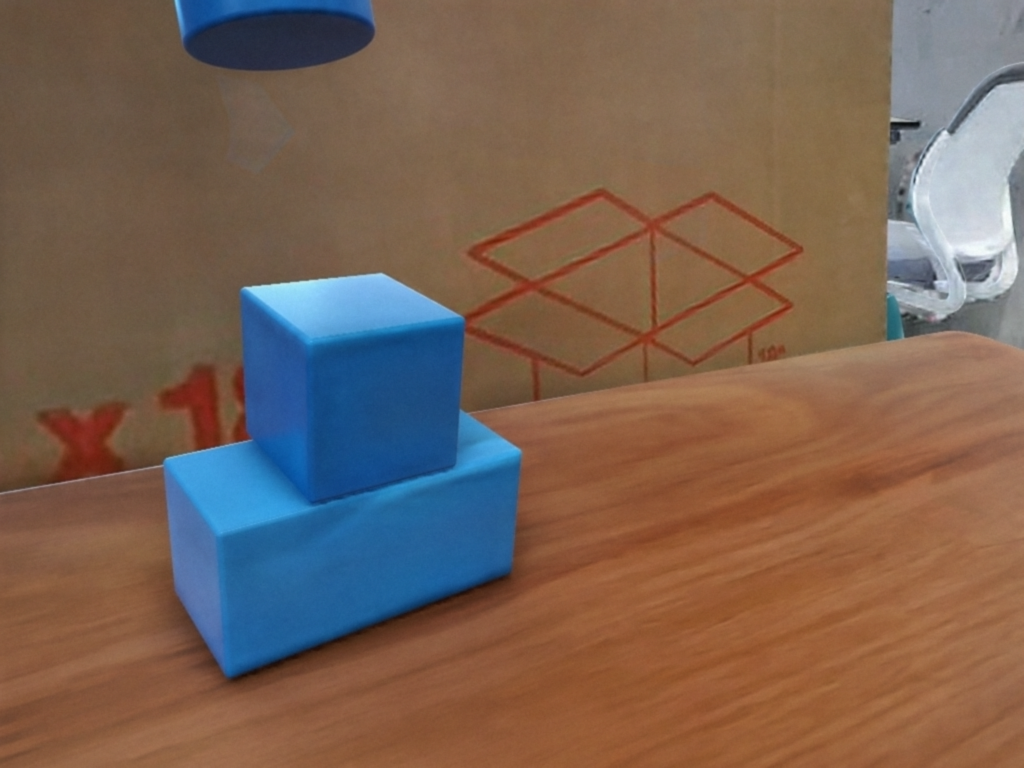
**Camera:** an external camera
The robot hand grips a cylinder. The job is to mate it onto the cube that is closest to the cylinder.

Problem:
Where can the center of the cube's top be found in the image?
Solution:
(350, 301)

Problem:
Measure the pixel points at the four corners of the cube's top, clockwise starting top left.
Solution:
(236, 286), (383, 271), (468, 317), (307, 341)

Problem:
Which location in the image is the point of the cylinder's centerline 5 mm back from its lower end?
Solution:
(277, 12)

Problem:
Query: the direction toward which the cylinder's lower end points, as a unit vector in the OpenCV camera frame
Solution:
[0.14, 0.98, 0.11]

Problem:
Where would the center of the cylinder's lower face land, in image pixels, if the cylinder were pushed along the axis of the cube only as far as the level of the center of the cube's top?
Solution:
(287, 290)

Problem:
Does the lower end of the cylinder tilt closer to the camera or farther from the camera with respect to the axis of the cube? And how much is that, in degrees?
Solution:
19 deg closer

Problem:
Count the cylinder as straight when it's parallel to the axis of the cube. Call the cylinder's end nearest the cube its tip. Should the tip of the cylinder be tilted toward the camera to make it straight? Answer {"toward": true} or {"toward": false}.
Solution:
{"toward": false}

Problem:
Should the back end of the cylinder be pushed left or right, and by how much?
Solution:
Right, 9°

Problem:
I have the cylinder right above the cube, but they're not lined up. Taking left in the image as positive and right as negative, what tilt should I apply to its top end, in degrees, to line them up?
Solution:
-9°

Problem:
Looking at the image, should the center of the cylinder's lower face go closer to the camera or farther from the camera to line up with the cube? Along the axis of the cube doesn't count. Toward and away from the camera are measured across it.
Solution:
closer

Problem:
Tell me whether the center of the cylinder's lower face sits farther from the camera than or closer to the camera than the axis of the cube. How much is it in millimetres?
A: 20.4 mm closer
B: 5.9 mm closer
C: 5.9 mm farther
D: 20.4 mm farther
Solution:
C

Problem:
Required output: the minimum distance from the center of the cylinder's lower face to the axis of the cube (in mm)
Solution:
12.3
